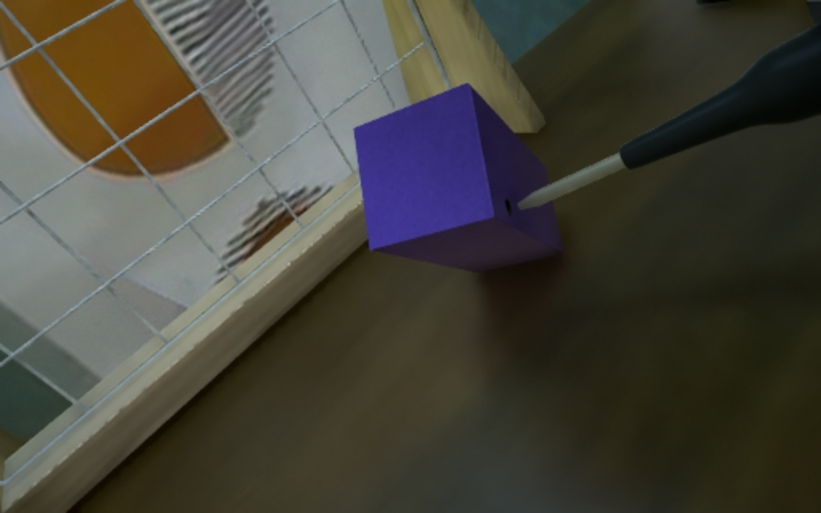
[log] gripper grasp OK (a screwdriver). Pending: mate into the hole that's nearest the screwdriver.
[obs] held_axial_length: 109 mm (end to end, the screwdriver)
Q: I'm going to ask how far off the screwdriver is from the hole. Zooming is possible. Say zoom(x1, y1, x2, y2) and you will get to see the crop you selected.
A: zoom(460, 110, 630, 280)
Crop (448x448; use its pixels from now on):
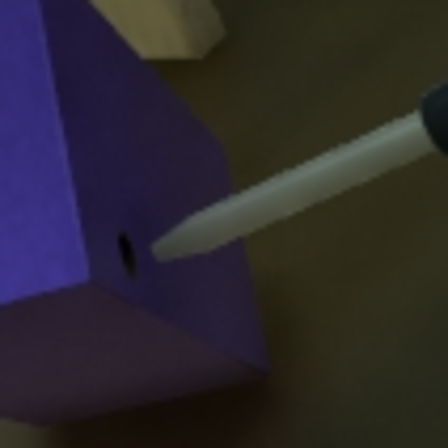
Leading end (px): (156, 253)
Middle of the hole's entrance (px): (127, 255)
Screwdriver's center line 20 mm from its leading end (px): (308, 184)
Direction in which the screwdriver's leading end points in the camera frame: [-0.78, 0.35, 0.51]
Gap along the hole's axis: 1.7 mm
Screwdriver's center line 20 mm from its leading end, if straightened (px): (319, 209)
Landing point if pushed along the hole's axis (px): (142, 256)
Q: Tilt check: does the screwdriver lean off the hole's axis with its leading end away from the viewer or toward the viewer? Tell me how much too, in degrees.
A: 5° away
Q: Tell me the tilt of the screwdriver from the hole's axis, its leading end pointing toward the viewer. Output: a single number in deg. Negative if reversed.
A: -5
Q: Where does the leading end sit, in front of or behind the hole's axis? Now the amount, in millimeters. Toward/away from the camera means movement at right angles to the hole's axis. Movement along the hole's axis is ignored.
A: 7.1 mm behind
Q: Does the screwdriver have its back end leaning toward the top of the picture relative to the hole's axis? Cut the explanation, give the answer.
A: Yes
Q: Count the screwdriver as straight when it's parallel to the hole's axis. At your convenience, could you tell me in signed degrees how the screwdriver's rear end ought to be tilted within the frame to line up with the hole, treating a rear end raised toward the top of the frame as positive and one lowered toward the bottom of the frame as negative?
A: -9°
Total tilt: 10°
